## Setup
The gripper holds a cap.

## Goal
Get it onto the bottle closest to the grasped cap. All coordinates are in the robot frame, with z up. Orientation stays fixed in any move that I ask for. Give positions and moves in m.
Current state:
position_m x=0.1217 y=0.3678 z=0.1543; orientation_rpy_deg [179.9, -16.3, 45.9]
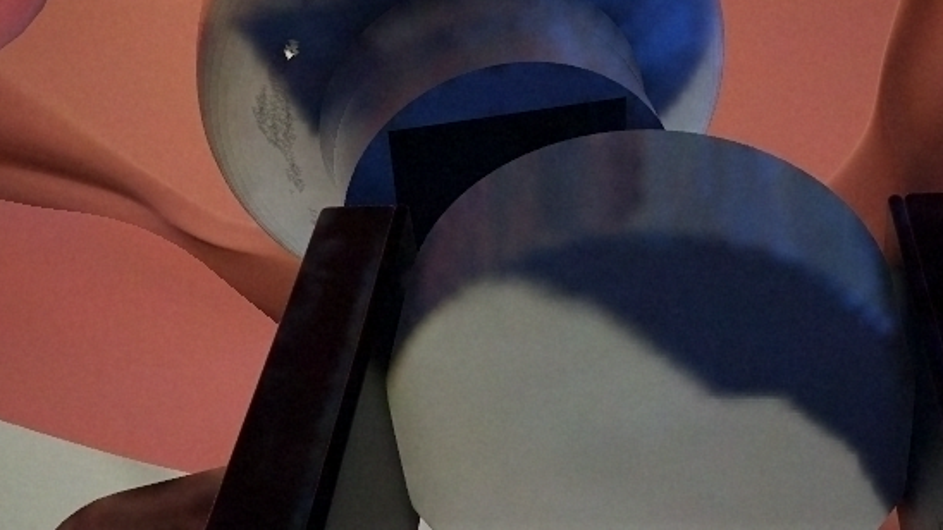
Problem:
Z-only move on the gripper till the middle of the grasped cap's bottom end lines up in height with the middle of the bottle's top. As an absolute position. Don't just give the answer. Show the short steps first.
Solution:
Now at x=0.1217 y=0.3678 z=0.1543
Move by x=0.0000 y=0.0000 z=-0.0184
x: 0.1217 + 0.0000 = 0.1217
y: 0.3678 + 0.0000 = 0.3678
z: 0.1543 - 0.0184 = 0.1359
So: x=0.1217 y=0.3678 z=0.1359
